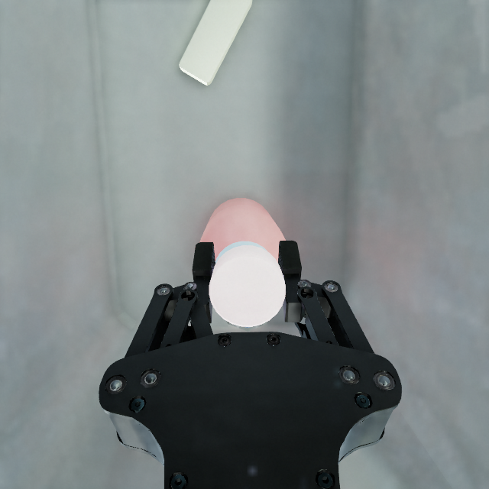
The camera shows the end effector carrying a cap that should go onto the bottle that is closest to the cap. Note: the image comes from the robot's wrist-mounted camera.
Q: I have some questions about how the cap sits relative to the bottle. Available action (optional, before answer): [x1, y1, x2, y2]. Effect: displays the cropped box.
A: [160, 190, 340, 370]
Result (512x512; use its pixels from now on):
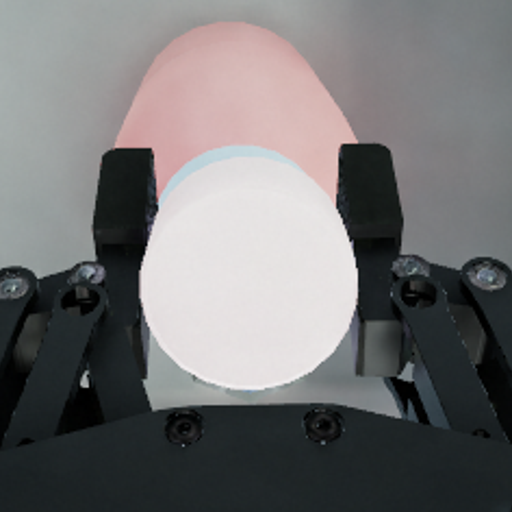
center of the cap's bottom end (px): (248, 254)
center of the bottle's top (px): (249, 328)
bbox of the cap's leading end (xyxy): [149, 156, 347, 348]
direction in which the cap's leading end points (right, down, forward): [0.00, -0.20, 0.98]
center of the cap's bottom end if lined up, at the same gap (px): (250, 335)
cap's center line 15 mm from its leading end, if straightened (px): (251, 285)
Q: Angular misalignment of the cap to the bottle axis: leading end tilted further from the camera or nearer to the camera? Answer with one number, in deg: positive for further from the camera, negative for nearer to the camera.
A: 0
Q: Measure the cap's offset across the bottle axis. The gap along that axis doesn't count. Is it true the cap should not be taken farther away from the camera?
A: No
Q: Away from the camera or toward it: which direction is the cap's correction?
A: Away from the camera.
